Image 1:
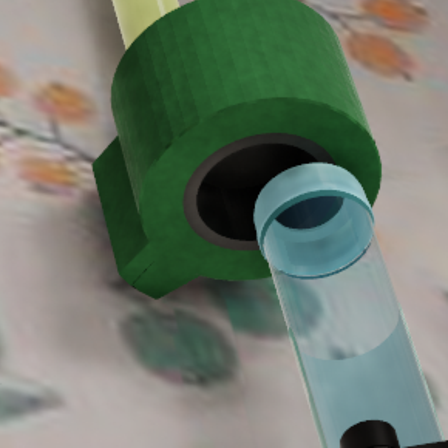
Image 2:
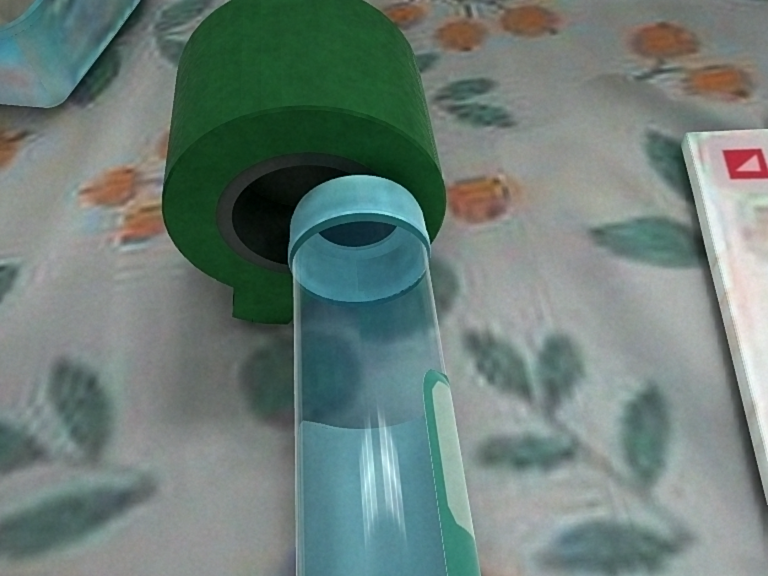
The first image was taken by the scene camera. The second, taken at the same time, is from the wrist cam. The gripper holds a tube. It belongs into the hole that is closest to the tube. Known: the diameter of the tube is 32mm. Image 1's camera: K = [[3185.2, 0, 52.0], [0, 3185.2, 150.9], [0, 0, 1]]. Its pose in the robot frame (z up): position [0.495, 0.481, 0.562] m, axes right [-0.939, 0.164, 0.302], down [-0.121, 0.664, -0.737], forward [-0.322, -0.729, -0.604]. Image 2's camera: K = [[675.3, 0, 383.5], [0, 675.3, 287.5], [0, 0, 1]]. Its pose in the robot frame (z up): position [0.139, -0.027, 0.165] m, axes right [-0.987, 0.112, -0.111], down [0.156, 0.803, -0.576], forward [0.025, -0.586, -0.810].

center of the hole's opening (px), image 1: (261, 192)
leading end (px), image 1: (307, 201)
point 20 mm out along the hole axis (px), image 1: (276, 242)
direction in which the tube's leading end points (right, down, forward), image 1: [-0.15, -0.65, 0.75]
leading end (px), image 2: (356, 218)
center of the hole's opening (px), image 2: (308, 220)
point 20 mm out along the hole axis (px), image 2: (311, 286)
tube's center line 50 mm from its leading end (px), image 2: (373, 411)
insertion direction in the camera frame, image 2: [-0.10, -0.80, 0.59]
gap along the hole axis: 4.1 mm
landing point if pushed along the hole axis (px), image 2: (355, 206)
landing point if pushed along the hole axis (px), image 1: (304, 191)
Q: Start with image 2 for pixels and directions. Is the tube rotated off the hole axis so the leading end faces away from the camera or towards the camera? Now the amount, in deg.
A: away, 1°
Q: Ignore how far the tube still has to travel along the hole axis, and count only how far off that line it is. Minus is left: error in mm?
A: 11.6 mm
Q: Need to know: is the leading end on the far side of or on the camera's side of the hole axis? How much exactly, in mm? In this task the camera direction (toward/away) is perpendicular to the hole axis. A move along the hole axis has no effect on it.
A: camera's side, 3.8 mm
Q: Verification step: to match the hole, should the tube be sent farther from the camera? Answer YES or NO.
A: YES
